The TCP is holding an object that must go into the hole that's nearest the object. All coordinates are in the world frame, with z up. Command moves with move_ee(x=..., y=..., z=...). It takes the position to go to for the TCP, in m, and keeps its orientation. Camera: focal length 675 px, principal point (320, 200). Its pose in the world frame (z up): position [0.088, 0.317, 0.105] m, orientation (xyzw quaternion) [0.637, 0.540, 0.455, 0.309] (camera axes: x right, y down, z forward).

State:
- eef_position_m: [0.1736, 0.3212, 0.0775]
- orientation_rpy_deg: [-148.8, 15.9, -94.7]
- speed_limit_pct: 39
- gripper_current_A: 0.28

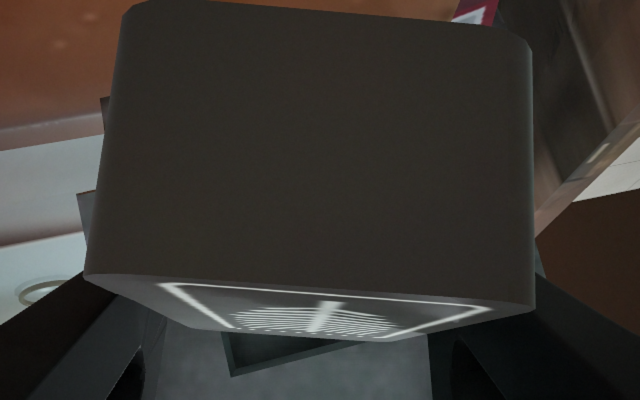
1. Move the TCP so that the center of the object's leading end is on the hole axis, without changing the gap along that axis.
move_ee(x=0.1742, y=0.3250, z=0.0794)
